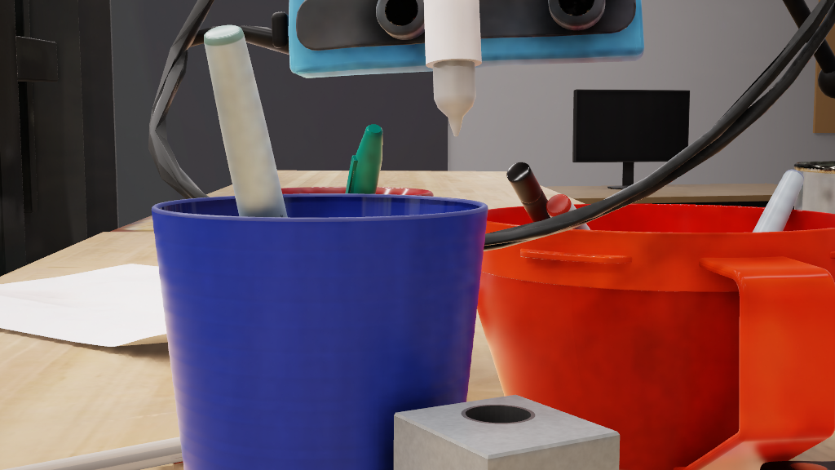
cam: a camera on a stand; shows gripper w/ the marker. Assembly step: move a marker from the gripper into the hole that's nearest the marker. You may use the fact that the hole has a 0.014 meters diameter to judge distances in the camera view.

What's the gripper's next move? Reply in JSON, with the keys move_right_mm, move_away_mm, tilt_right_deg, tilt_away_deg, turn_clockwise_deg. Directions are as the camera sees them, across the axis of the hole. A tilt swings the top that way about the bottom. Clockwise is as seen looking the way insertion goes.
{"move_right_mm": 9.4, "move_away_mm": 1.0, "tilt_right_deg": 3, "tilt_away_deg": -7, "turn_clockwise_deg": 0}
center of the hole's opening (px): (498, 413)
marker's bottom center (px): (456, 136)
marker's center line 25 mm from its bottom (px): (451, 16)
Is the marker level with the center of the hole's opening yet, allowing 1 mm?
no
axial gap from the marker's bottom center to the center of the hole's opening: 59 mm
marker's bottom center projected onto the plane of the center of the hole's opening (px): (453, 414)
